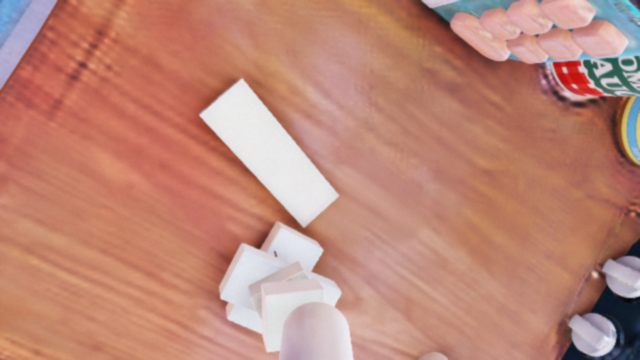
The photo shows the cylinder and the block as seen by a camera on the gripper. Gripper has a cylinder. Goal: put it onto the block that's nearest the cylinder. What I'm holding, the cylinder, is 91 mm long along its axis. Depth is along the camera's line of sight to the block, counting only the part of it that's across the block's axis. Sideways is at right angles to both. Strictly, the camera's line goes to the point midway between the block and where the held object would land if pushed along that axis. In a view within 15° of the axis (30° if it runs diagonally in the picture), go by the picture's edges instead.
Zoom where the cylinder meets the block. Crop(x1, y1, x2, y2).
crop(220, 210, 370, 360)
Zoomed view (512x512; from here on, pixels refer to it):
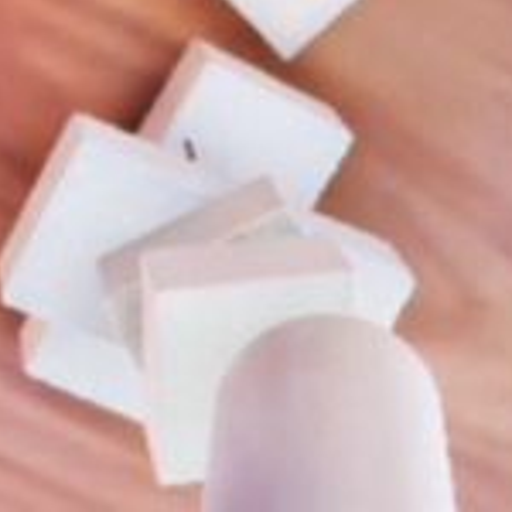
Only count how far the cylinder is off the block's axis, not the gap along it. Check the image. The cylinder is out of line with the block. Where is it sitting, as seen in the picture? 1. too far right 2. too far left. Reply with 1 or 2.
1
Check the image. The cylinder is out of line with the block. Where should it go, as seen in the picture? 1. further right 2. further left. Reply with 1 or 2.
2
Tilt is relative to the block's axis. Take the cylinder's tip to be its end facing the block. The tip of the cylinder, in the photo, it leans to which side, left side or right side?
right
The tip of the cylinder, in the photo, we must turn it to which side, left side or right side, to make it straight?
left
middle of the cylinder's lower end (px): (327, 415)
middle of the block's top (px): (258, 378)
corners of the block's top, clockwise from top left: (153, 291), (359, 269), (357, 460), (157, 488)
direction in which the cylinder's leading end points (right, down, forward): [0.00, -0.21, 0.98]
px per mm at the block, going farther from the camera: 6.3
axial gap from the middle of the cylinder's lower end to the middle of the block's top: 15 mm
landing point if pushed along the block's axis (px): (301, 361)
